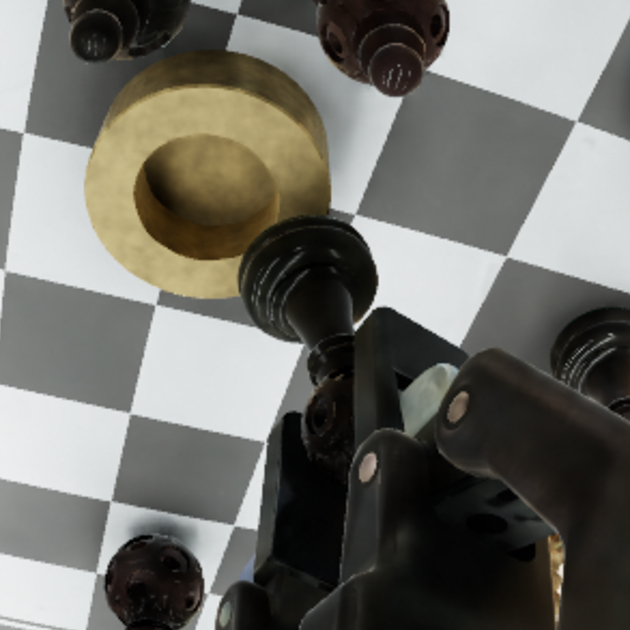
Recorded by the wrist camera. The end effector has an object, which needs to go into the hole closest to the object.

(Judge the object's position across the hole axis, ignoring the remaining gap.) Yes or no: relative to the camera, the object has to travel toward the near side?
Yes

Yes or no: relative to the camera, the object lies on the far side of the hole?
Yes

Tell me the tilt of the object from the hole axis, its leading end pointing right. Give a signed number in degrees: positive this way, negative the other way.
-14

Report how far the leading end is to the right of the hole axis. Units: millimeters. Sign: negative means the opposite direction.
21.0

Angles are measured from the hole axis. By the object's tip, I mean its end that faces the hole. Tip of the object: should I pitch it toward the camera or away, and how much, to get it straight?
Away, 4°

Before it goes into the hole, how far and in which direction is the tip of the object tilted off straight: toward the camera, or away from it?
4° toward the camera

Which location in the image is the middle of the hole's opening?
x=206, y=200

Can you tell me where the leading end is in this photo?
x=304, y=268

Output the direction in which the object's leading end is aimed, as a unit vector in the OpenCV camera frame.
[-0.29, -0.70, 0.65]

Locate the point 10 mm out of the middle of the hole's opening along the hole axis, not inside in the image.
x=202, y=225

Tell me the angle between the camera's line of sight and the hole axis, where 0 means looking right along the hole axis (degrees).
31 deg

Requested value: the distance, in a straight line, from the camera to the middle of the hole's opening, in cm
18.8 cm

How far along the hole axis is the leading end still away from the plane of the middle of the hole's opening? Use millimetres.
9.0 mm

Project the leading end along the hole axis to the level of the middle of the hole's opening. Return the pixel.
x=303, y=244
